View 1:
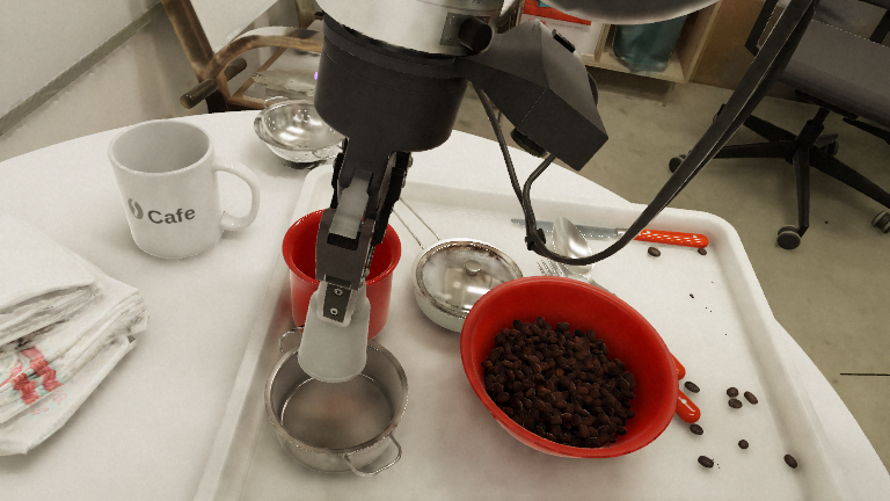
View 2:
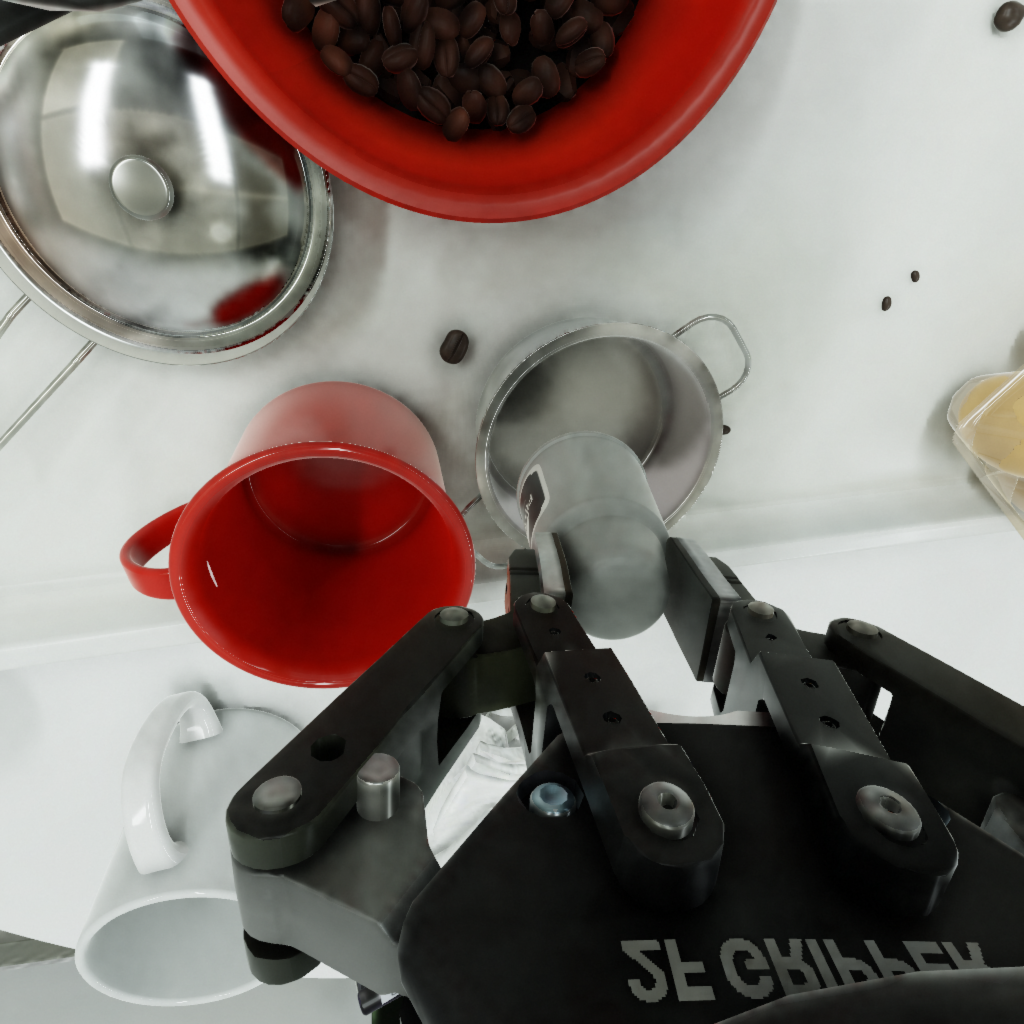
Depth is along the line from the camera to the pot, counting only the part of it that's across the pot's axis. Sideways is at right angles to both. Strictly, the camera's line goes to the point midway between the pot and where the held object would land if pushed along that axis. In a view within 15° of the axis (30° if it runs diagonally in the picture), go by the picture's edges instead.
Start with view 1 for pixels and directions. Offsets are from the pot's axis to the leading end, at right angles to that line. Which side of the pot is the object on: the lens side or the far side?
the far side

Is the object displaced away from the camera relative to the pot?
Yes

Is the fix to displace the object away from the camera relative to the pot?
No

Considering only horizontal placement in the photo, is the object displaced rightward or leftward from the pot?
It's displaced leftward.

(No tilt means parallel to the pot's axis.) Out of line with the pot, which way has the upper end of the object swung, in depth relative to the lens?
Away from the lens

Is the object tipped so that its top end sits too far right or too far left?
right

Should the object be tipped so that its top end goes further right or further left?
left
